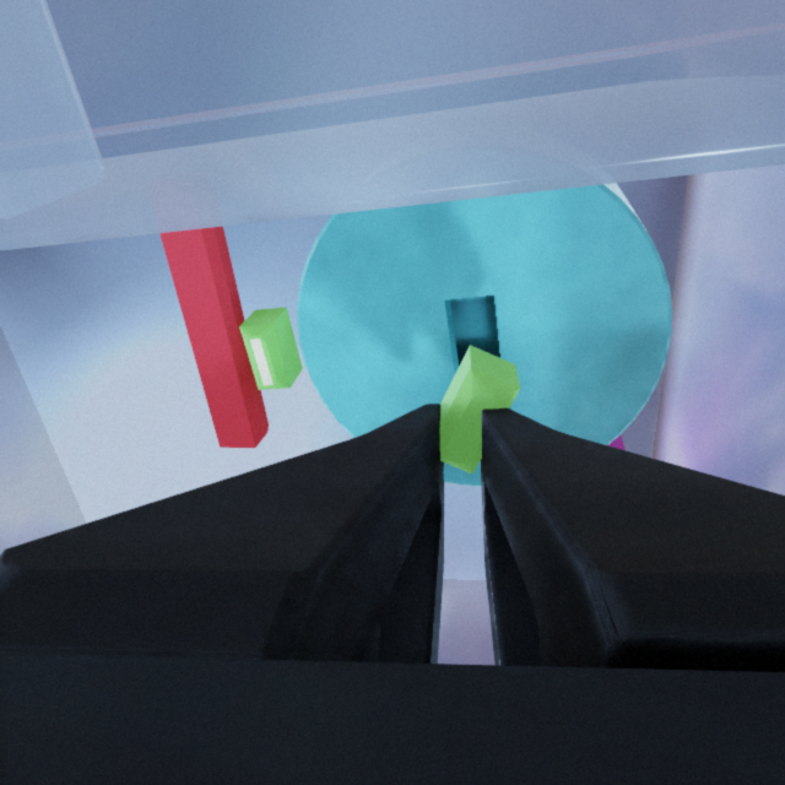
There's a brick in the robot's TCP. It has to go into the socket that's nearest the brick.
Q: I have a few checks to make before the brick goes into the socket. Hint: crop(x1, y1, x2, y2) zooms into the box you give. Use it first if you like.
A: crop(370, 300, 600, 530)
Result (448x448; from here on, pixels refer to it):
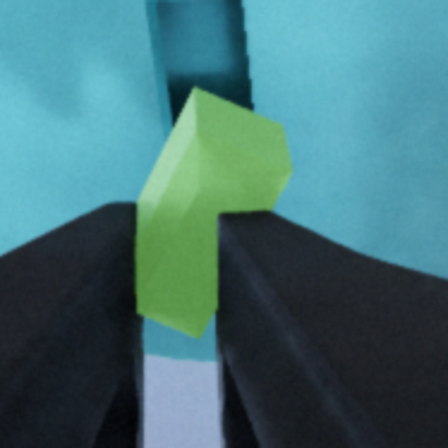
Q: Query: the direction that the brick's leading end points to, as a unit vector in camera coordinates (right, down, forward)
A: [0.10, -0.40, 0.91]
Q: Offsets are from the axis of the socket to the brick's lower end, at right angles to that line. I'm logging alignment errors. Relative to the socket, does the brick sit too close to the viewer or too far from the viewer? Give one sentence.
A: It sits too far from the viewer.
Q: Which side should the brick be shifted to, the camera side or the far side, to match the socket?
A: The camera side, 3.7 mm.
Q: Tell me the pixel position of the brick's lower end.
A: [196, 187]
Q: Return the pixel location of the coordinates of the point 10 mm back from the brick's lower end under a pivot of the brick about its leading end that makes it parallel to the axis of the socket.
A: [187, 252]
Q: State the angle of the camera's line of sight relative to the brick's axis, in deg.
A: 24.0 deg
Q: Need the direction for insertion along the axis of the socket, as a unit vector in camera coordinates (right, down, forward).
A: [0.17, -0.50, 0.85]
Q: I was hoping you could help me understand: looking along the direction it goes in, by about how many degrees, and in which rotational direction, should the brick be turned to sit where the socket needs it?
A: 31.5° counterclockwise
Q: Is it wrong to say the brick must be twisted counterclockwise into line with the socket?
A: No
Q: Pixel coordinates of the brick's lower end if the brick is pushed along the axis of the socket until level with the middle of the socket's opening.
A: [205, 116]
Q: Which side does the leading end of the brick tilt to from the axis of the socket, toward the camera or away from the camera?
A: Away
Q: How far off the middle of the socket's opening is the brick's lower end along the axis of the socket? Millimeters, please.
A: 13.2 mm
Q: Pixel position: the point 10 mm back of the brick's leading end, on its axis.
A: [197, 240]
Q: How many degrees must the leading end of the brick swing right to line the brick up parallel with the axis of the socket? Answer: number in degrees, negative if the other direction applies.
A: +3.8
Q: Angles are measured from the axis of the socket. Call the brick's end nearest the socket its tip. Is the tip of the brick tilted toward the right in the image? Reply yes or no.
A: no
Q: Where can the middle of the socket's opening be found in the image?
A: [202, 80]
